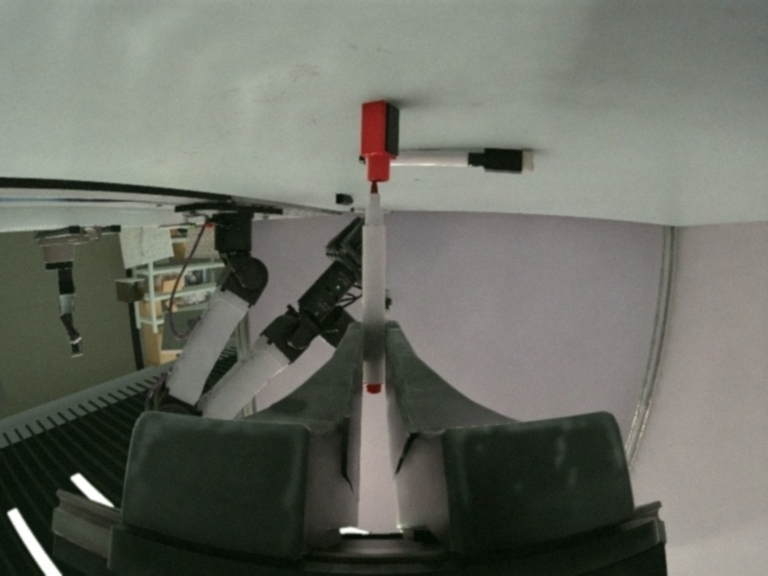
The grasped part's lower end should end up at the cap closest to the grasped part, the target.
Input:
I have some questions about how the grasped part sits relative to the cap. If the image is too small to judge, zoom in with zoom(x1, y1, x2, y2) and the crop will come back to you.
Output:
zoom(320, 140, 430, 250)
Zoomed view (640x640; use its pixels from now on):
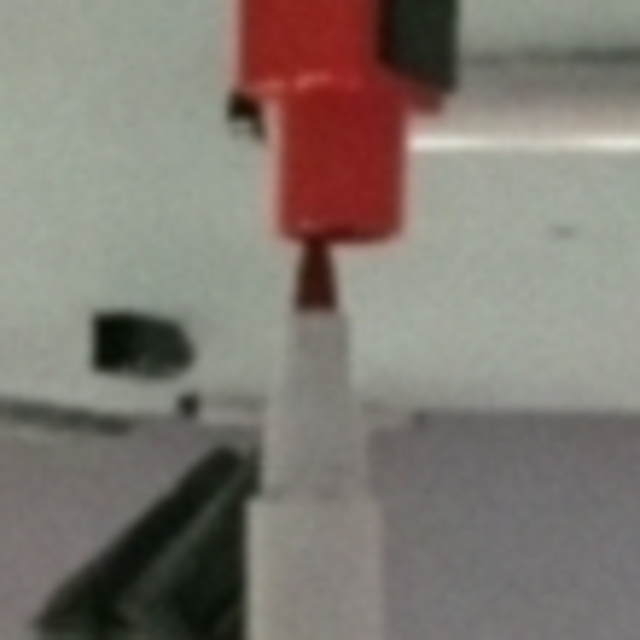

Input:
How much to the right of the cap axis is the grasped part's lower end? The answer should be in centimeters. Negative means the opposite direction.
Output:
-0.16

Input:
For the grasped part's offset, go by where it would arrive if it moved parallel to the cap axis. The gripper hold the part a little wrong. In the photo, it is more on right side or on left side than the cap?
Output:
Left side

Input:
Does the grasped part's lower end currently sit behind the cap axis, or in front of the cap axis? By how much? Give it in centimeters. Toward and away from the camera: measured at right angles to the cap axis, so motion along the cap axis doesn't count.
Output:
Can't tell exactly from this view: probably between 1.10 cm in front and 0.00 cm. A closer look or another angle would help.

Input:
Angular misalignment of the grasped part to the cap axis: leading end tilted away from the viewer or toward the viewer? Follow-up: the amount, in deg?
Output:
0°

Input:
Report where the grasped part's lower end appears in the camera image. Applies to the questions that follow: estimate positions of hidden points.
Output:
(316, 241)

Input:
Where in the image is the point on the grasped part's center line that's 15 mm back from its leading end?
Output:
(314, 453)

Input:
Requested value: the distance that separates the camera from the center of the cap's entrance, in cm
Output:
15.1 cm

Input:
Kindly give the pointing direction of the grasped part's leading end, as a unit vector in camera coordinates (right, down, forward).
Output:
[0.00, -0.99, -0.13]

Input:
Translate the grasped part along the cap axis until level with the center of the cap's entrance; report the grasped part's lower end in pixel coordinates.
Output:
(316, 229)

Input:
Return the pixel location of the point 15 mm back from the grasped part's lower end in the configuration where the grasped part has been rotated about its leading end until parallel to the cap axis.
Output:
(311, 453)
